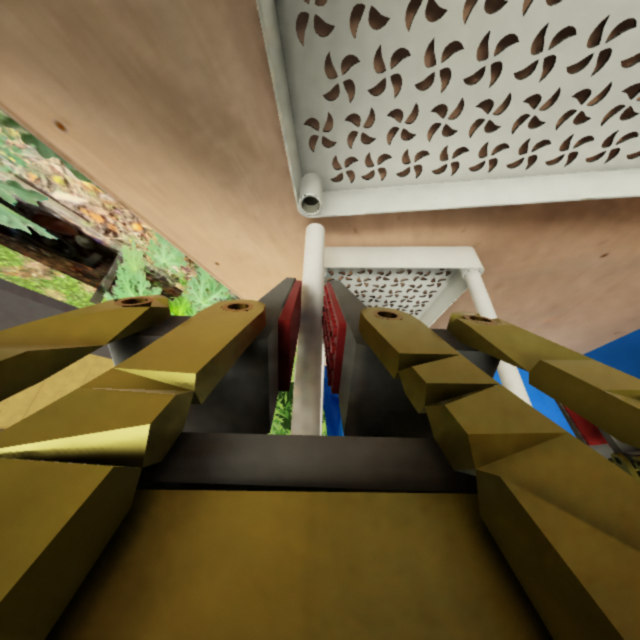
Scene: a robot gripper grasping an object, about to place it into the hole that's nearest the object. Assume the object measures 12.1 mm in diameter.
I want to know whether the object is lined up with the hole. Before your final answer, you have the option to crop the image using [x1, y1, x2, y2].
[260, 190, 370, 300]
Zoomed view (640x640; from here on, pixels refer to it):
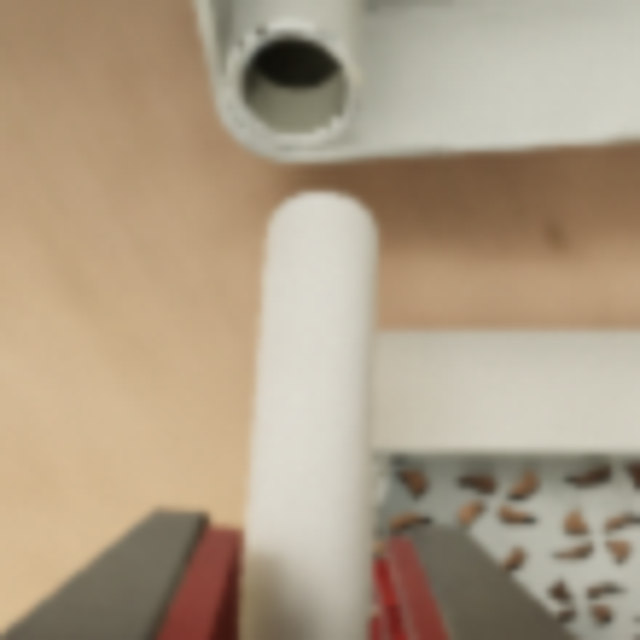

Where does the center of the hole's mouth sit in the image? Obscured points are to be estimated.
(293, 90)

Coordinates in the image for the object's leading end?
(322, 235)

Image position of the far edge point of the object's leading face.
(319, 276)

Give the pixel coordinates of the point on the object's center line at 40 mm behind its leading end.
(307, 542)

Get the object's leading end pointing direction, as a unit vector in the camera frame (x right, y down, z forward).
[0.03, -0.91, 0.41]

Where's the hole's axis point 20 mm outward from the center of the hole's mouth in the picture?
(286, 205)

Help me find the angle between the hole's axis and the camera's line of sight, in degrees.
35°

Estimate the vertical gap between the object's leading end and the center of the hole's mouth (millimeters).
24 mm

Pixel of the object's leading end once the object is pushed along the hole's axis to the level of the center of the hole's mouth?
(328, 93)

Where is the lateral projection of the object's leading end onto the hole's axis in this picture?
(284, 232)

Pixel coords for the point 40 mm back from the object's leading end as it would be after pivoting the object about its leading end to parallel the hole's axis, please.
(310, 527)

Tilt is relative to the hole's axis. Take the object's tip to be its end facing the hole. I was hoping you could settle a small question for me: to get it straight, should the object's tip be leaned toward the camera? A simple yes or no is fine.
No

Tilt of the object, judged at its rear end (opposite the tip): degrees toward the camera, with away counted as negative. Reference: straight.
-3°
